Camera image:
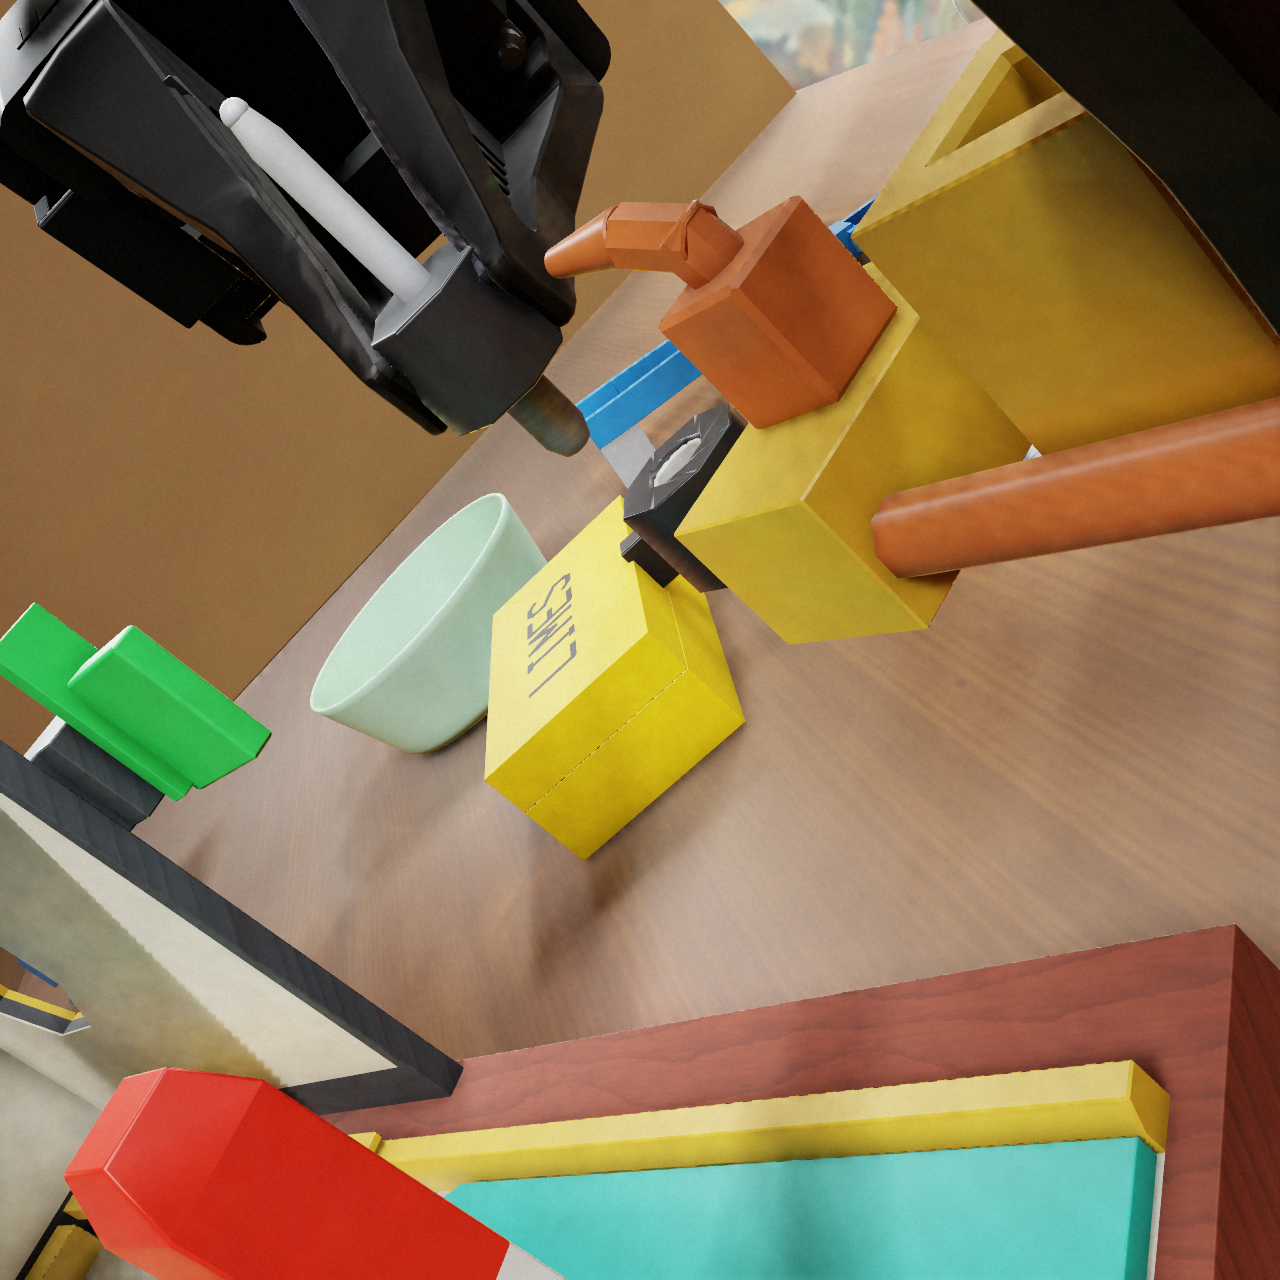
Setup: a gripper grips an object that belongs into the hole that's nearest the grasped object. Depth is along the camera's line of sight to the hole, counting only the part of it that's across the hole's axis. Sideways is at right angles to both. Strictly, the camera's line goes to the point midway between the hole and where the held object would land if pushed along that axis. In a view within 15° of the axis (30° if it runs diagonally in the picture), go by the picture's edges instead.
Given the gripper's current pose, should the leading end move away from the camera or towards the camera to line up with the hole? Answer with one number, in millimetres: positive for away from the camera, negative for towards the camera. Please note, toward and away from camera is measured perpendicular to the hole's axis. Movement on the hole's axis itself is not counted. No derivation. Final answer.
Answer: -4
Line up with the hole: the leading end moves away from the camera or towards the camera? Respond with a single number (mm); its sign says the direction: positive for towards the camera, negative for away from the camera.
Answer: 4
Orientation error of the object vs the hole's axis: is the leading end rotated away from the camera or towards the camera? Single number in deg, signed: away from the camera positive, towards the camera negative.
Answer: 7
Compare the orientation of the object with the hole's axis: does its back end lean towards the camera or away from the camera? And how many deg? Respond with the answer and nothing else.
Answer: towards, 7 degrees
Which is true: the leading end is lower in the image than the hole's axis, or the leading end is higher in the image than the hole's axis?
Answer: lower
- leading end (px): (578, 444)
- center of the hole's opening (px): (674, 460)
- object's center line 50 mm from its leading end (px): (293, 169)
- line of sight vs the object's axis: 70 degrees
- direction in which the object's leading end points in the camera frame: [0.66, 0.59, 0.46]
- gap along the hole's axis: 10 mm
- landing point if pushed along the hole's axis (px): (630, 494)
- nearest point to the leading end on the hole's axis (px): (622, 408)
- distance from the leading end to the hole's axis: 9 mm
